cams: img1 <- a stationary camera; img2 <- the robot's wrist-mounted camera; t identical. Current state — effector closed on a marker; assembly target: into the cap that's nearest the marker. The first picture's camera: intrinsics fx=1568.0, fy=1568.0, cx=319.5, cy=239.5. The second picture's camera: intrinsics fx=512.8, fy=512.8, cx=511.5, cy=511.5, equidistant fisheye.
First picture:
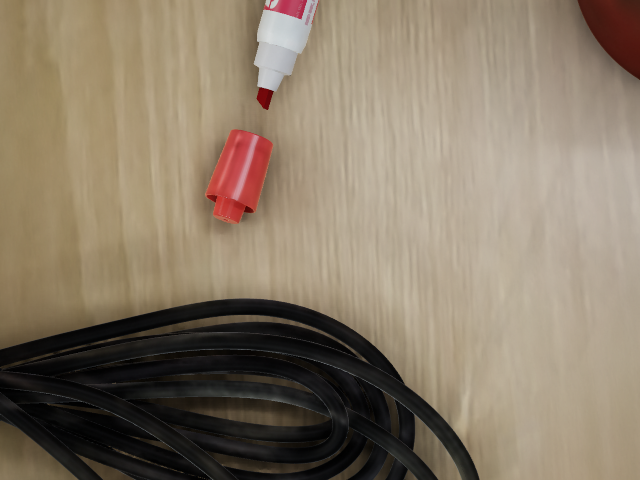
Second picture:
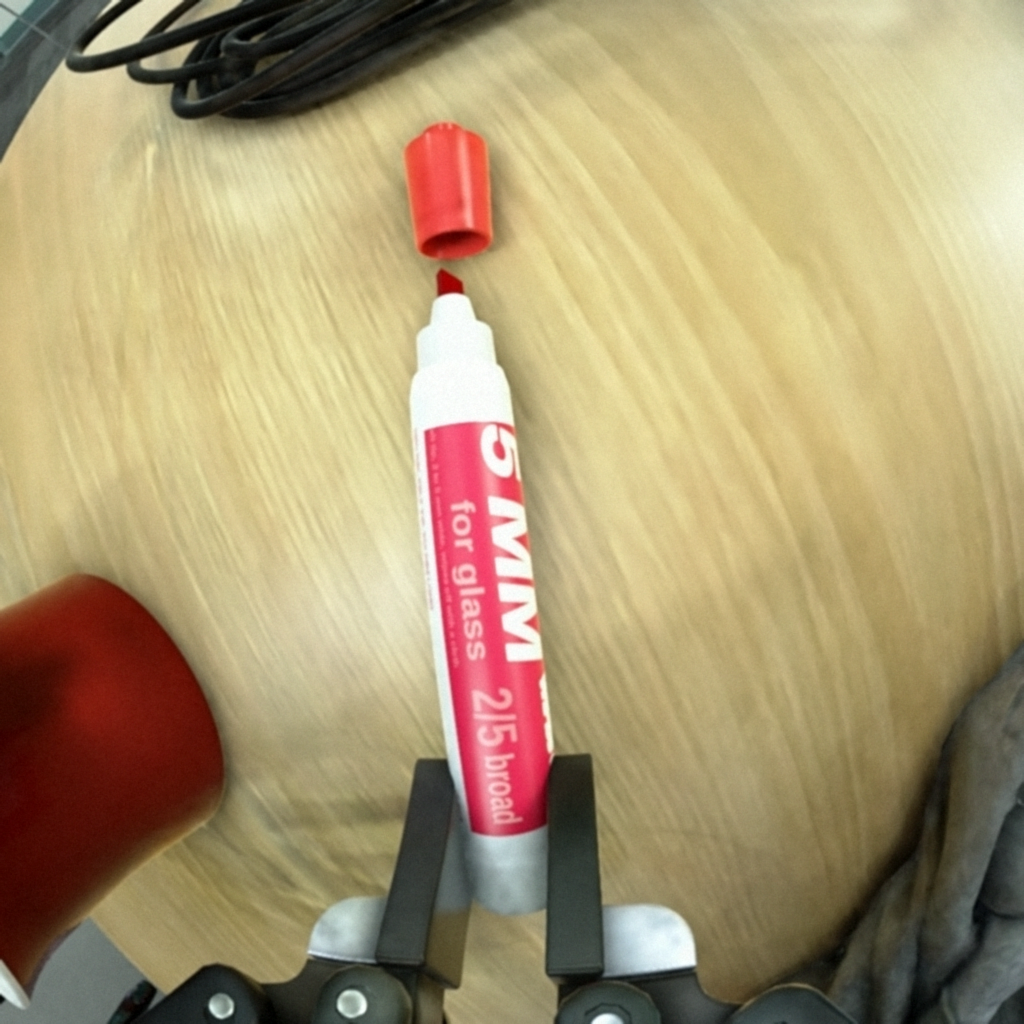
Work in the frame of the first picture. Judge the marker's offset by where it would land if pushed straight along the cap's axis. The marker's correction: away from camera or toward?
Away from the camera.

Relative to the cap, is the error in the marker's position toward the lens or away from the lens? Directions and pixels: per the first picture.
Toward the lens

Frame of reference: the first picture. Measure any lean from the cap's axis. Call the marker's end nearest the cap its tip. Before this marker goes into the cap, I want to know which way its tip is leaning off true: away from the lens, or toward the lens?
Away from the lens

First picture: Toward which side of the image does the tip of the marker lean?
Right

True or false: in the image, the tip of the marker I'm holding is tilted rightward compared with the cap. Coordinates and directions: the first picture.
True
